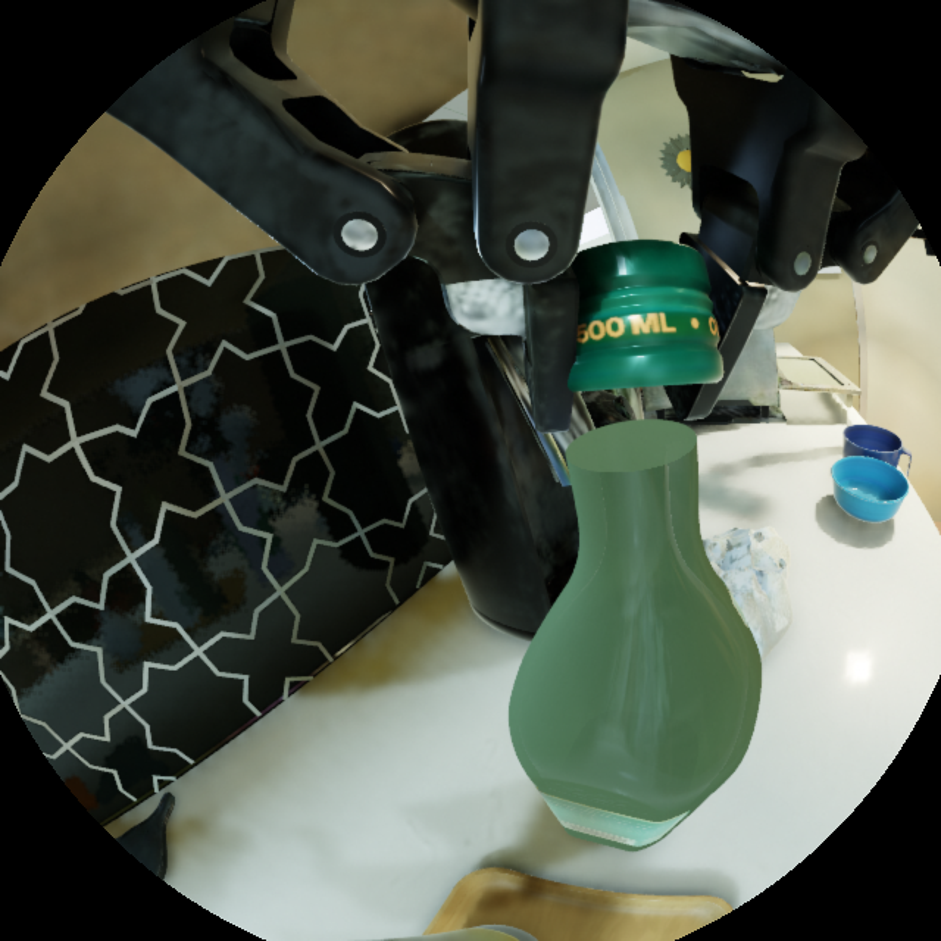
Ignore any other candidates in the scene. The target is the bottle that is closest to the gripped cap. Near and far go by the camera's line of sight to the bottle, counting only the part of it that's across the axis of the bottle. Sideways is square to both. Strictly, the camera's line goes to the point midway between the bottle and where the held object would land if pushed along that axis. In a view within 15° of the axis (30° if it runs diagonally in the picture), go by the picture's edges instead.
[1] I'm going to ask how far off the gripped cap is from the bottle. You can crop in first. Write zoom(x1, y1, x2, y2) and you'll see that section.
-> zoom(400, 300, 710, 610)
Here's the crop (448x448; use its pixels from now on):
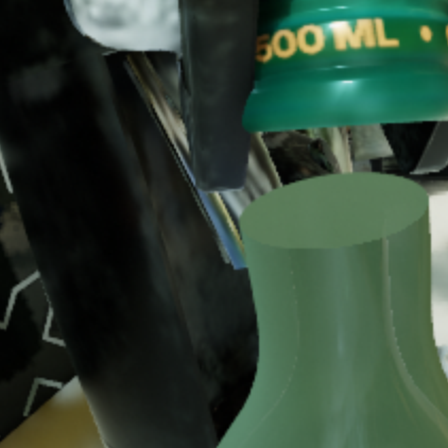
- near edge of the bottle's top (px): (334, 248)
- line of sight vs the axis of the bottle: 68.9 degrees
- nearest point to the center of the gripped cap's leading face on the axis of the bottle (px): (322, 137)
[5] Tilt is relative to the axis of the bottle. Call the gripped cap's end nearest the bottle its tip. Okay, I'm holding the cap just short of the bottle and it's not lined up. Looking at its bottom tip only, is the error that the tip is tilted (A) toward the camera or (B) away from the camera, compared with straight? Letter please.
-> A
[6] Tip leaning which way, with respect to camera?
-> Toward the camera.
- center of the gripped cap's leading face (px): (352, 124)
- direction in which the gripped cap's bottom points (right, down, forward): [0.14, 0.97, 0.19]
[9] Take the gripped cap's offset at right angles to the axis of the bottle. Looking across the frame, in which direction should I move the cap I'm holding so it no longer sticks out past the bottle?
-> To the left.
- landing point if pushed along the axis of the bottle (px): (361, 187)
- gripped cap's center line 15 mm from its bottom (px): (337, 11)
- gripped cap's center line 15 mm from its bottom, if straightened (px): (329, 10)
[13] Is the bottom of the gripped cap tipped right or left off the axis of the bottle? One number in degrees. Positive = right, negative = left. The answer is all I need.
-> -4.2
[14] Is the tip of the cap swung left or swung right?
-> It's swung left.
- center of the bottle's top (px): (333, 204)
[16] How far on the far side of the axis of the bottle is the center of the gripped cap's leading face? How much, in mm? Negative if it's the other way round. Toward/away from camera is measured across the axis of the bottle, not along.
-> 4.9
